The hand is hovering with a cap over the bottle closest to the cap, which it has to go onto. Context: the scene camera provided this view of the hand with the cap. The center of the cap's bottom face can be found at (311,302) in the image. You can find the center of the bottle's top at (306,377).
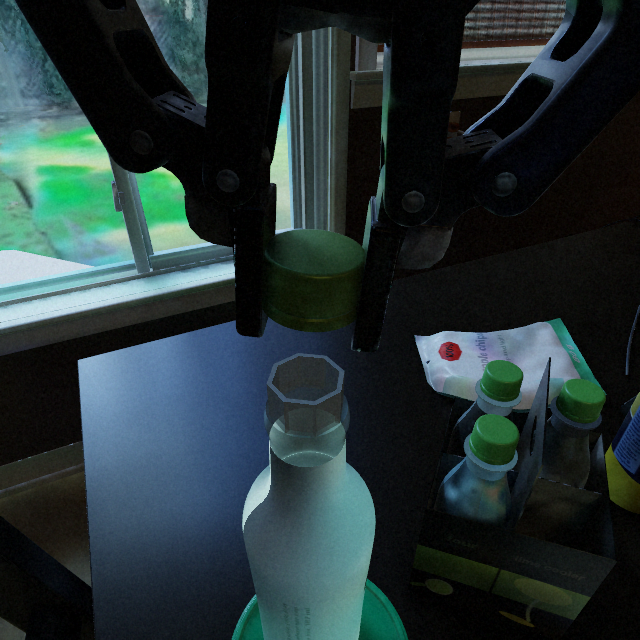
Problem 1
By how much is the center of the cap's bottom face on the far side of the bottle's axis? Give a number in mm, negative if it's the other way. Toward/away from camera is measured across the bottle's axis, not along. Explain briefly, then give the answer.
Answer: Lower end at (311,302), bottle at (306,377)
Gap along the axis ≈ 19.3 mm
Pushed straight on, it lands at (311,357)
Its miss has a component of 19.7 px farther from the camera
Scale that way ≈ 2.25 px/mm
Offset = 19.7 / 2.25 = 8.8 mm
Answer: 8.8

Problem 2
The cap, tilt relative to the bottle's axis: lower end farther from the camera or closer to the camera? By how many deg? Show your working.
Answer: Lower end at (311,302)
10 mm back along its center line: (313,270)
If it were straight, that would be at (310,270)
The difference has a component of 0.2 px closer to the camera
At about 1.83 px/mm, that's 0.2 / 1.83 = 0.1 mm
Its tail end leans asin(0.1 / 10) = 1° that way, so its lower end points farther from the camera
Answer: 1° farther
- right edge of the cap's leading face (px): (360,305)
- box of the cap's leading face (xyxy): [260, 277, 360, 332]
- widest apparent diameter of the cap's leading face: 100 px
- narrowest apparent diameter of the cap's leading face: 55 px
